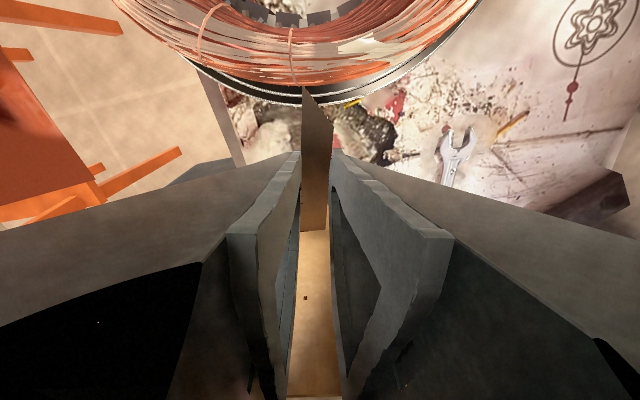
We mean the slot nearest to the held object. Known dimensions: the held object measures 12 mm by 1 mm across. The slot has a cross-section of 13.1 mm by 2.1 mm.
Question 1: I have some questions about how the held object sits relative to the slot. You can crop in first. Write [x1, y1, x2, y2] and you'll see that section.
[250, 150, 350, 250]
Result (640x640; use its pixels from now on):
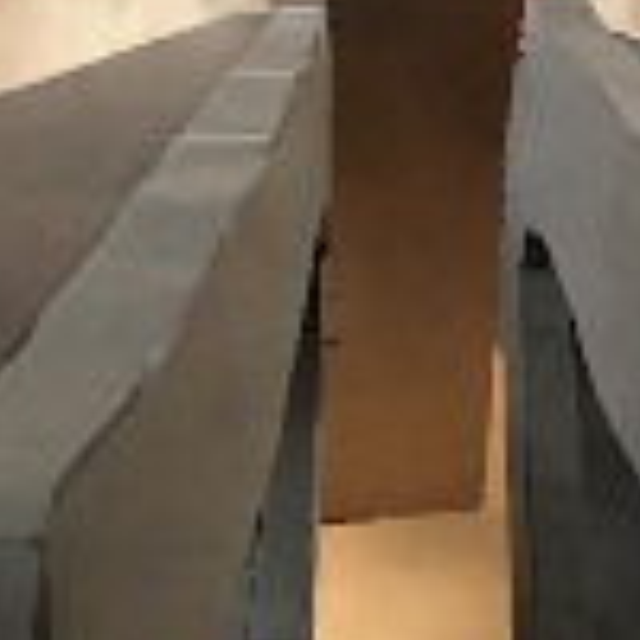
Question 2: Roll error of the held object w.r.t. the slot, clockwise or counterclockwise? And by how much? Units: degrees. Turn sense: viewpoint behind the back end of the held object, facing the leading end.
Counterclockwise, 4°
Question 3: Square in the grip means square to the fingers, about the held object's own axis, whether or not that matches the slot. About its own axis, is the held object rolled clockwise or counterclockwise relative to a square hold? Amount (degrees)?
Counterclockwise, 3°
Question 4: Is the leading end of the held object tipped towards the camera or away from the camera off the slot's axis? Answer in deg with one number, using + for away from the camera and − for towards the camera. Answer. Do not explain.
+7
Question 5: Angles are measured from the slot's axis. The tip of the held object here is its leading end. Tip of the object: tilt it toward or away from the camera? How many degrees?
Toward, 7°
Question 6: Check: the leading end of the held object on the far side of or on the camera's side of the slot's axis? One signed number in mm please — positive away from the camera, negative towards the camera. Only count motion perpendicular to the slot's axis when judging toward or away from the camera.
-3.9
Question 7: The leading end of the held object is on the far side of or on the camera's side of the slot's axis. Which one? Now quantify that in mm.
Camera's side, 3.9 mm
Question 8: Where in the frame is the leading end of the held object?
[398, 508]
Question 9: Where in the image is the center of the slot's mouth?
[373, 509]
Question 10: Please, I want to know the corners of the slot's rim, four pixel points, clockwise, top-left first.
[288, 507], [460, 489], [460, 512], [286, 530]
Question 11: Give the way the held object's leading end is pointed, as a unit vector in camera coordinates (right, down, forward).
[-0.04, 0.66, 0.75]
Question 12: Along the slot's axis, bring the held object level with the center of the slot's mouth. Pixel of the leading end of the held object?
[408, 542]
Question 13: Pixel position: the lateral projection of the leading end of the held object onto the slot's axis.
[362, 476]
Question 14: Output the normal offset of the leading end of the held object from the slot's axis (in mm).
4.3 mm
